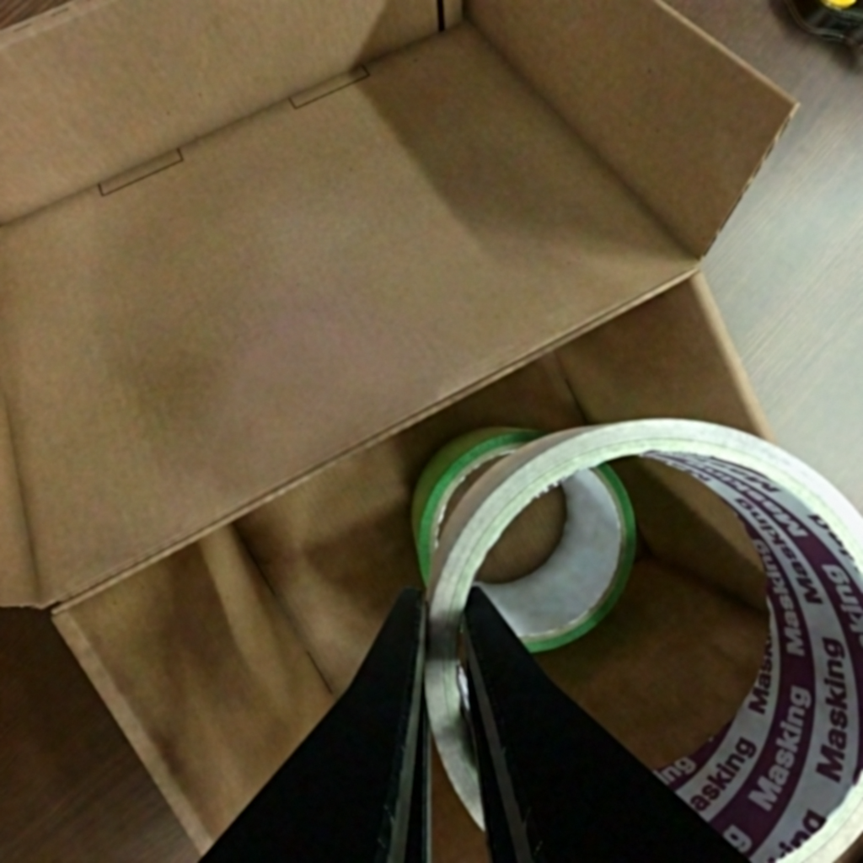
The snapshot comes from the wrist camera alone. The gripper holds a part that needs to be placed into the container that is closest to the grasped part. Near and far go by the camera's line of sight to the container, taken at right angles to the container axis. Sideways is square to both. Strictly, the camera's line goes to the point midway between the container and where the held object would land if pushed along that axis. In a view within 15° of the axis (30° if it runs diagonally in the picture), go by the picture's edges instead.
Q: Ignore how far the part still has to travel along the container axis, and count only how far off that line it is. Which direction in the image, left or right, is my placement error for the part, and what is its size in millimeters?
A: Right, 26 mm
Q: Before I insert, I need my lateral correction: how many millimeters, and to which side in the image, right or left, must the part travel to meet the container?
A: 26 mm, left
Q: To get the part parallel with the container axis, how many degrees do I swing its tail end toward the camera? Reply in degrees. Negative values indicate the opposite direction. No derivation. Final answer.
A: -7
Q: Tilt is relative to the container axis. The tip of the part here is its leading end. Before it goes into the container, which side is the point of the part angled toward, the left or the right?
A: It's angled toward the right.
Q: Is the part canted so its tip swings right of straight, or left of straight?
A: Right
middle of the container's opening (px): (505, 641)
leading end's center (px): (609, 610)
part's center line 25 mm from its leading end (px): (669, 664)
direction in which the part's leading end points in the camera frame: [0.00, 0.04, 1.00]
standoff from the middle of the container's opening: 13 mm
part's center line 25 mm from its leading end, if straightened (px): (683, 675)
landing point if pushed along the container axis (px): (584, 587)
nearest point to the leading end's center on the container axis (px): (520, 671)
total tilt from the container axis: 8°
